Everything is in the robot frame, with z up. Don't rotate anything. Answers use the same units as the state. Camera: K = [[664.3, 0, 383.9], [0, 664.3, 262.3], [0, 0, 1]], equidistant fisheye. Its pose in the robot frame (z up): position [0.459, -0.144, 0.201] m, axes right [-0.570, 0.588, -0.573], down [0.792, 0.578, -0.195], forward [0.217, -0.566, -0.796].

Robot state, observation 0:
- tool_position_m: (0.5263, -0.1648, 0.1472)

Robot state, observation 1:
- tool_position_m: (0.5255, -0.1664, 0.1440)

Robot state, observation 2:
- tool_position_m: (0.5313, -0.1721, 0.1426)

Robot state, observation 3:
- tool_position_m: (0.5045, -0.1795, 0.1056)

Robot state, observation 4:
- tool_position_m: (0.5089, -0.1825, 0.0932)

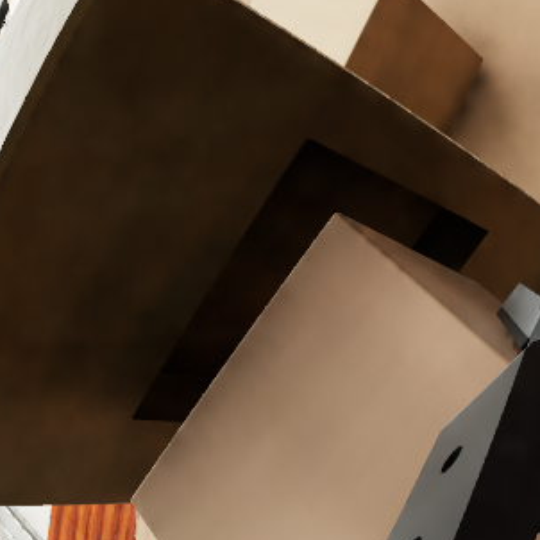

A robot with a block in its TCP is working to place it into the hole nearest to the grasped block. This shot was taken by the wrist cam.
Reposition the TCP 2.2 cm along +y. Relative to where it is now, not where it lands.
(0.0000, 0.0220, 0.0000)
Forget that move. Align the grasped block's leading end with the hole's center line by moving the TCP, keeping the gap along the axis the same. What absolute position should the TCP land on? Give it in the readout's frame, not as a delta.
(0.5019, -0.1825, 0.0891)
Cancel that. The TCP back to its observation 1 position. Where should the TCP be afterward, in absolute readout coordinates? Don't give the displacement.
(0.5255, -0.1664, 0.1440)
